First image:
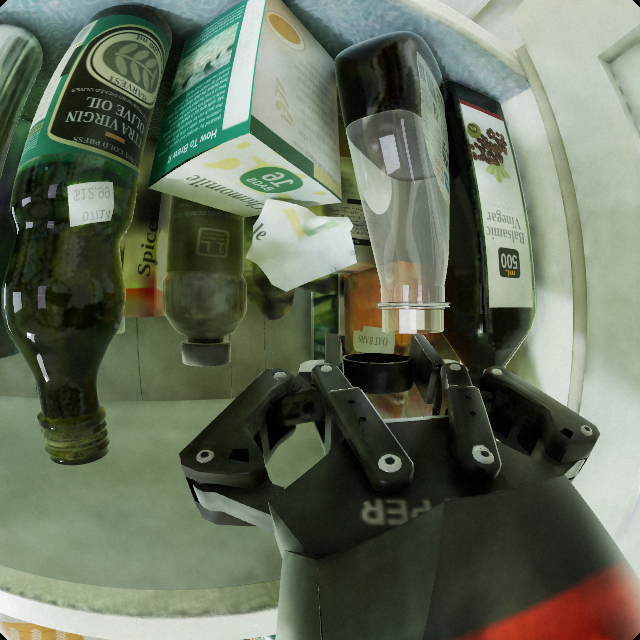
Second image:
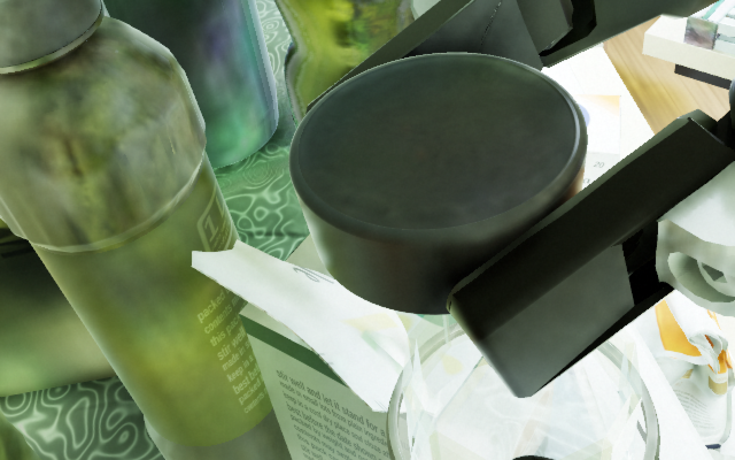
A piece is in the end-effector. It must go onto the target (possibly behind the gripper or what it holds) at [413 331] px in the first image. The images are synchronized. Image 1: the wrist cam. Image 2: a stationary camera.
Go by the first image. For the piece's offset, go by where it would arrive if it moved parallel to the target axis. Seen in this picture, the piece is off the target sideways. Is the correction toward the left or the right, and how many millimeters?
Toward the right, 19.0 mm

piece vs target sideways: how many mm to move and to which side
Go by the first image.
19.0 mm, right

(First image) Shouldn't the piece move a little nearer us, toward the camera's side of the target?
No

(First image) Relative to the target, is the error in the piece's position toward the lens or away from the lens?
Toward the lens

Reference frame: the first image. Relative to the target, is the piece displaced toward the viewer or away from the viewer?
Toward the viewer
